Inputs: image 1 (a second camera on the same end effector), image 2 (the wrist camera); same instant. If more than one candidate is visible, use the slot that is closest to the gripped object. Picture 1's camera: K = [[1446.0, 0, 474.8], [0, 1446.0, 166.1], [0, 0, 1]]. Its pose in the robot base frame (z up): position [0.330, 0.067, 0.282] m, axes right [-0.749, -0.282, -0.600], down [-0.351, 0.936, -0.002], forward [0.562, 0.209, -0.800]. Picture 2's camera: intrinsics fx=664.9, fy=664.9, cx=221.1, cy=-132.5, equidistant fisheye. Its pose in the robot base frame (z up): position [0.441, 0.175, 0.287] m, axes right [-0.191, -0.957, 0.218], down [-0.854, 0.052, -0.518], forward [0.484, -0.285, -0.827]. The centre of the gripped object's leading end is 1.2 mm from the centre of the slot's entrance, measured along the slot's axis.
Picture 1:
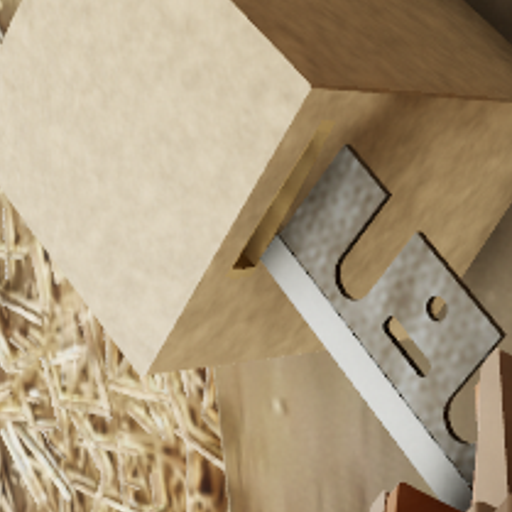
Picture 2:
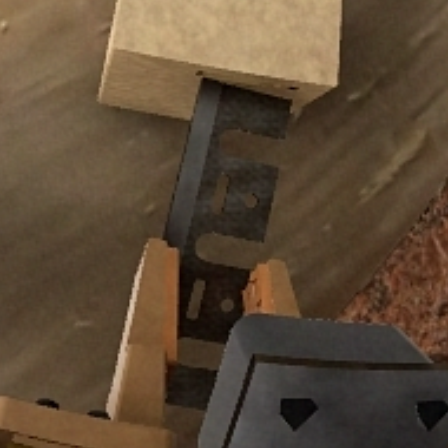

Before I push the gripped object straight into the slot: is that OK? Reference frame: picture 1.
No. Tilt the gripped object's rear end 3° right and 4° to the near side, pivoting on its leading end. Move the gripped object 2.4 mm left and 2.5 mm to the near side. Then push it straight in.
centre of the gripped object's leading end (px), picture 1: (305,202)
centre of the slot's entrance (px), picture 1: (282,201)
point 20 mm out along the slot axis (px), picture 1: (360,290)
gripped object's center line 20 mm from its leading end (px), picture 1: (380,298)
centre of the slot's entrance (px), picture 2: (247,81)
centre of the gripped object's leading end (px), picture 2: (246,89)
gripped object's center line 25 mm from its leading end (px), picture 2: (226,182)
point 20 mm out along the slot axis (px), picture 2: (239,157)
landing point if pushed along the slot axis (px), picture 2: (247,85)
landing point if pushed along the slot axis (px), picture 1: (300,197)
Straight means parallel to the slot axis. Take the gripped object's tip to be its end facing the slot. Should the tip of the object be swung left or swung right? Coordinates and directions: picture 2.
It should be swung left.
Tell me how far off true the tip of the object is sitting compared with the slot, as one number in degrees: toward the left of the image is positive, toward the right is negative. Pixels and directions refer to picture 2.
-5°
